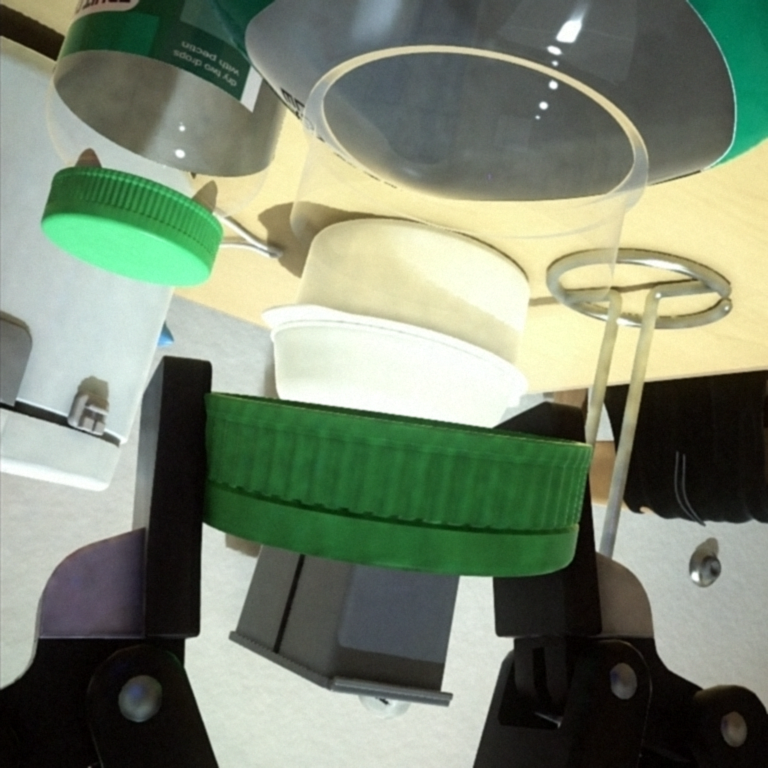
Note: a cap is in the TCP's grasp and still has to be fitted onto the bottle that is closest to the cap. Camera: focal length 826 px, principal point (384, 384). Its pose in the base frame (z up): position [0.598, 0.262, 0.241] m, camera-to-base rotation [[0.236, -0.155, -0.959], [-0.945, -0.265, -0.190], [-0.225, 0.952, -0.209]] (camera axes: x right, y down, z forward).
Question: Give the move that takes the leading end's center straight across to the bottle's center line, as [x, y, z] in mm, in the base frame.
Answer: [0.3, -2.5, 0.0]
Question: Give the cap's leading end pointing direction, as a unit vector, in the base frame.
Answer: [0.17, 0.13, -0.98]
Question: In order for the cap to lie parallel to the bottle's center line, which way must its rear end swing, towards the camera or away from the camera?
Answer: Towards
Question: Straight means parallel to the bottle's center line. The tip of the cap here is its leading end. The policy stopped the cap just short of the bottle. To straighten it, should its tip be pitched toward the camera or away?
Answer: Its tip should be pitched away from the camera.
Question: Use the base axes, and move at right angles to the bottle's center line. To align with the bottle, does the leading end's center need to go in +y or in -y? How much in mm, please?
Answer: -y, 2.5 mm
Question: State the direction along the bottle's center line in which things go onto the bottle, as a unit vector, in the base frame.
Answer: [0.00, 0.00, -1.00]
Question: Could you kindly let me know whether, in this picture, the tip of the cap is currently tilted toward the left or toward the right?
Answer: The tip is tilted toward the left.
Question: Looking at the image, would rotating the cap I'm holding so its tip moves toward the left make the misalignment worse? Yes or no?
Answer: Yes
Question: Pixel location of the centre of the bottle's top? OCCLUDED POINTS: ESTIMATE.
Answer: (468, 167)
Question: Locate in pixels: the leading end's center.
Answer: (395, 417)
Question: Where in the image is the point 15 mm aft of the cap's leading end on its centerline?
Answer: (381, 514)
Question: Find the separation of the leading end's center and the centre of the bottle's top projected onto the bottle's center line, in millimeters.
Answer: 43.2 mm
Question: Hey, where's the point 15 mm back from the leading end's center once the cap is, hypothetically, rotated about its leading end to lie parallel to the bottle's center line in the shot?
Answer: (372, 514)
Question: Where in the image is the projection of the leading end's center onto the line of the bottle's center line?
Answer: (411, 421)
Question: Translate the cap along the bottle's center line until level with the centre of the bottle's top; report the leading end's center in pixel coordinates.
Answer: (453, 163)
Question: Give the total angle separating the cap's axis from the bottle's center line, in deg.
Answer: 12 deg
